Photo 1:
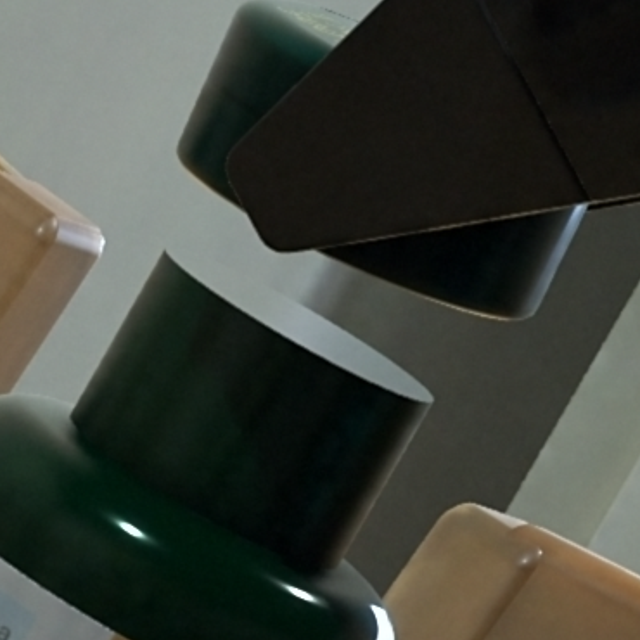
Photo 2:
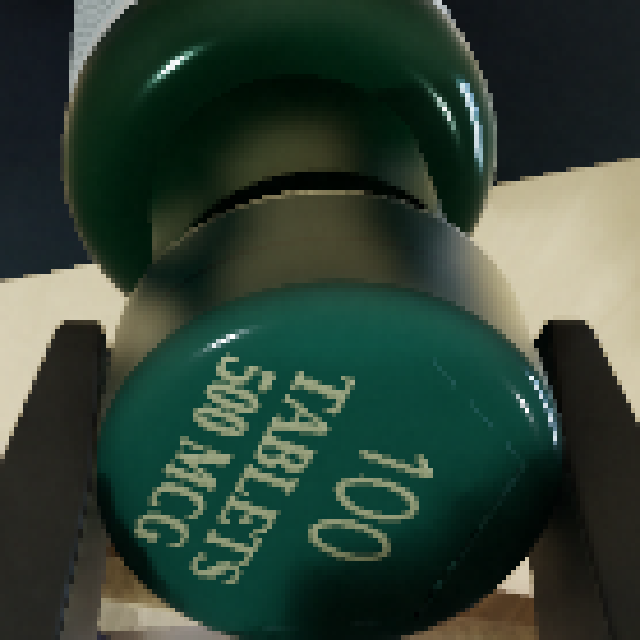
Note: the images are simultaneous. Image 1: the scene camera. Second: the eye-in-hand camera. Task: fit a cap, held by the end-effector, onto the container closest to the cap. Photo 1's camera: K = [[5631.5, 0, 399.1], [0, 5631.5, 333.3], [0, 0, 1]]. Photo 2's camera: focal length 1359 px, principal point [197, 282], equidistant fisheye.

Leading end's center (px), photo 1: [353, 235]
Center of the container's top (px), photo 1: [299, 323]
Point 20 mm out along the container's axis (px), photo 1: [398, 150]
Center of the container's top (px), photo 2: [310, 304]
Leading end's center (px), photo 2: [321, 374]
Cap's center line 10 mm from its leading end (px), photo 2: [326, 440]
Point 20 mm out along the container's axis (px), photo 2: [337, 440]
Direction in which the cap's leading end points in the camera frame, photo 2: [0.03, -0.53, 0.85]
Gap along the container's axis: 10.4 mm
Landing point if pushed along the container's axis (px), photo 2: [307, 307]
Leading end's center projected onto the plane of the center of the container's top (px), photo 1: [301, 325]

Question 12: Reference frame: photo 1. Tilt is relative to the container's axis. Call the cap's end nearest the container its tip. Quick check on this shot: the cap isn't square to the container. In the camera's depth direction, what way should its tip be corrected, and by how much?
Toward the camera, 3°

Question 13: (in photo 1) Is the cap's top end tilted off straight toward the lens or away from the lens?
Toward the lens, 3 degrees.

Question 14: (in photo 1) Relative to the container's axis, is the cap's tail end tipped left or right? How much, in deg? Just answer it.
5° left

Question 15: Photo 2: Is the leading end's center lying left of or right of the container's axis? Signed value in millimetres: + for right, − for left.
-0.4
